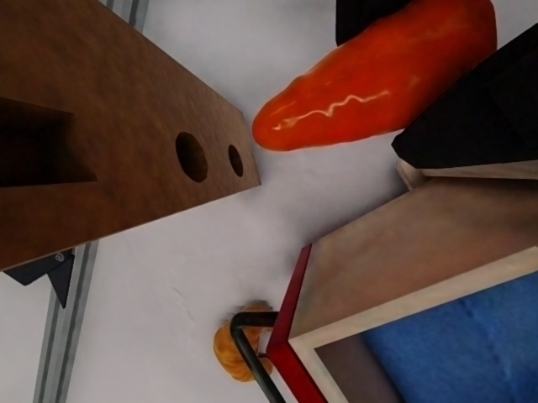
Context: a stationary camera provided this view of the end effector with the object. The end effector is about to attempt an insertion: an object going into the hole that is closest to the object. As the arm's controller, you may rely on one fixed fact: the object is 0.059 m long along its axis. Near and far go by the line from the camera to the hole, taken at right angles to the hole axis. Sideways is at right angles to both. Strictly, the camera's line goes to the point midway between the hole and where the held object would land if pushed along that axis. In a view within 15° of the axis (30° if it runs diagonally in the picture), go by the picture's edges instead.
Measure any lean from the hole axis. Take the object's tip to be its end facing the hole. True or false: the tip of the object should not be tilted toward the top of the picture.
False
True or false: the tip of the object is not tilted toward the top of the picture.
True
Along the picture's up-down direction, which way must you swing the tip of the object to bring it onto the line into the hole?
Upward
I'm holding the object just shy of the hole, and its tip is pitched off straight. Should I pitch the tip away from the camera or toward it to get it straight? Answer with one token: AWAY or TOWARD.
AWAY
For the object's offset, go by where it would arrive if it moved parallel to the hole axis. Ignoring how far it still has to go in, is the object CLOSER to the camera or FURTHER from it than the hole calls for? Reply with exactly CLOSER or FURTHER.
CLOSER
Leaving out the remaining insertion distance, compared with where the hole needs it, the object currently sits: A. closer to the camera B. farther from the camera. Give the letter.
A
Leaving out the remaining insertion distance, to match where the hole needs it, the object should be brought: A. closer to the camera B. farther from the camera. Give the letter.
B
